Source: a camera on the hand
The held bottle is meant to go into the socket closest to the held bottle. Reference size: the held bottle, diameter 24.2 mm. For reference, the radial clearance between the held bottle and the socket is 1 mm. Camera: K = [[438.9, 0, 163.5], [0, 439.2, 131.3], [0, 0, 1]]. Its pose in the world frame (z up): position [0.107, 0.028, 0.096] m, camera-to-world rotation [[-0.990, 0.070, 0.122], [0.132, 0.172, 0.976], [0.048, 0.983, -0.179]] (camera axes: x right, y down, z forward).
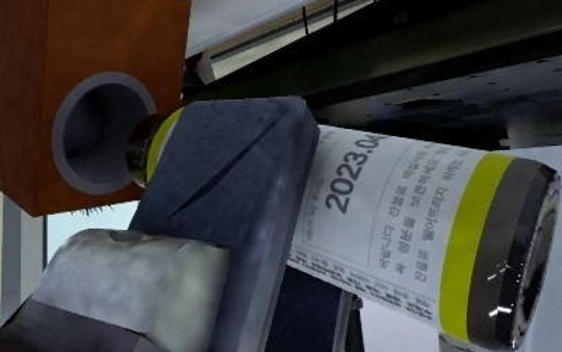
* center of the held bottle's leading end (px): (157, 150)
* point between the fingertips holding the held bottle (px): (282, 168)
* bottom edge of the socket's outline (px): (91, 182)
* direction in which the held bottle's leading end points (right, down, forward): [-0.66, -0.16, 0.73]
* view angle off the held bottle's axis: 43°
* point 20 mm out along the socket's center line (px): (159, 153)
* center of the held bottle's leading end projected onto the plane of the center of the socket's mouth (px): (121, 137)
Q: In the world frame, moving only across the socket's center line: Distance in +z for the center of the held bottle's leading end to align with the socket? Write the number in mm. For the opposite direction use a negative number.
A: -0.5
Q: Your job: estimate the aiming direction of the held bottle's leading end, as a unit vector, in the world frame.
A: [0.73, 0.60, -0.32]
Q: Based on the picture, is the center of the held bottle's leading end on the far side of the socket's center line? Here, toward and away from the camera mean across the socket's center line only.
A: yes
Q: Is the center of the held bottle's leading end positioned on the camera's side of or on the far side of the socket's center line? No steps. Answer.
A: far side
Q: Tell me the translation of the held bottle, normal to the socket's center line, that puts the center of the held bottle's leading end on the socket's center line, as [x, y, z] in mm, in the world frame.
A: [2.4, -3.1, -0.5]
